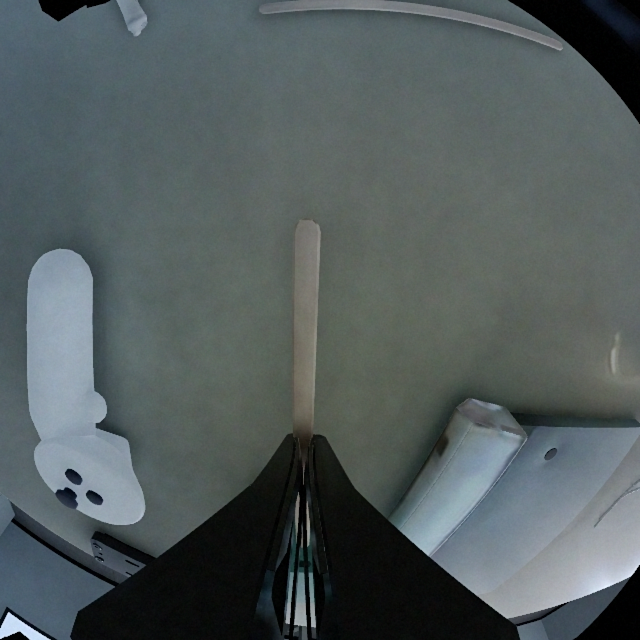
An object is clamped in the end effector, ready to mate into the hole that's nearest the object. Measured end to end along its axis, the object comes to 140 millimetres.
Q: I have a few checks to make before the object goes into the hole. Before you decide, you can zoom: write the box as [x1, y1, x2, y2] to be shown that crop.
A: [250, 510, 350, 610]
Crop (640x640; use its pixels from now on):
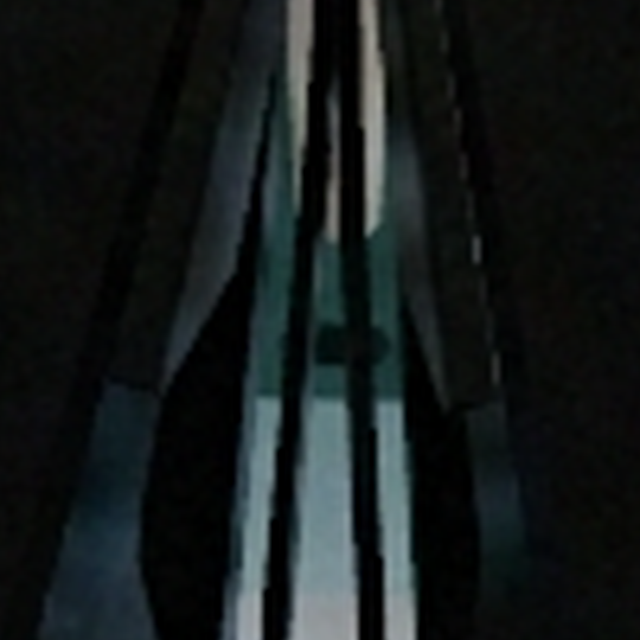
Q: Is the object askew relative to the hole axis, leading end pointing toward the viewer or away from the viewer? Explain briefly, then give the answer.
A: If it were straight, the object would be seen about 29° from end-on
It's seen about 25° from end-on
Its back end leans 29 - 25 = 4° toward the viewer, so its leading end points away from the viewer
So: away
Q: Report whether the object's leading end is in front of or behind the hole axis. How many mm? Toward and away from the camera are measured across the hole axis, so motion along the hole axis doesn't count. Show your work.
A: Leading end at [337, 235], hole at [334, 344]
Gap along the axis ≈ 9.1 mm
Pushed straight in, it lands at [337, 288]
Its miss has a component of 56.0 px away from the viewer
Scale that way ≈ 10.8 px/mm
Offset = 56.0 / 10.8 = 5.2 mm
So: behind, 5.2 mm
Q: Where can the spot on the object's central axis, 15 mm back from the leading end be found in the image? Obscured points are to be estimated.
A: [337, 147]
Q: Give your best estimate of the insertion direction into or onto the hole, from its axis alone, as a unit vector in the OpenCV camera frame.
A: [-0.04, 0.94, 0.35]
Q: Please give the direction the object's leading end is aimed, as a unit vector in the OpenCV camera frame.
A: [-0.04, 0.91, 0.41]
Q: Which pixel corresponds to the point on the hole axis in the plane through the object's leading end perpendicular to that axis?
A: [335, 293]
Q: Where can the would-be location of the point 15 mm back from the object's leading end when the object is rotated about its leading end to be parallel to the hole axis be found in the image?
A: [339, 134]
